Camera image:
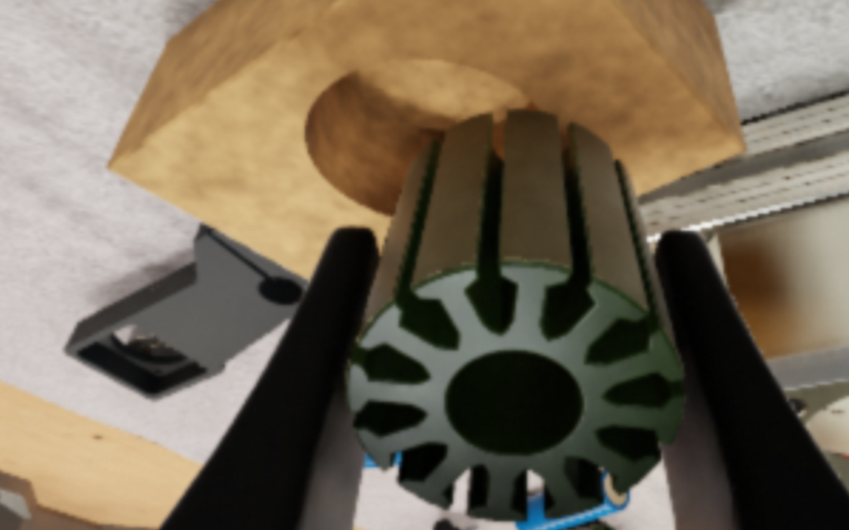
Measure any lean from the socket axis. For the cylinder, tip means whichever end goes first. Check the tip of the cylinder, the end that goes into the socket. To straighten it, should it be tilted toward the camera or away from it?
Toward the camera

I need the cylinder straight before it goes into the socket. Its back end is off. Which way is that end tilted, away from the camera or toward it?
Toward the camera.

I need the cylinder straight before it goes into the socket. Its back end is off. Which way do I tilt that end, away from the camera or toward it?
Away from the camera.

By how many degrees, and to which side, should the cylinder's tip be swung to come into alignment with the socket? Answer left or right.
2 degrees, left

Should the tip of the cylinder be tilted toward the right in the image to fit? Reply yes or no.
no

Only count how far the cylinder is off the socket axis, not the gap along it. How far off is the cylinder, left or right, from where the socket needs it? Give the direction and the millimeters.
15.9 mm right
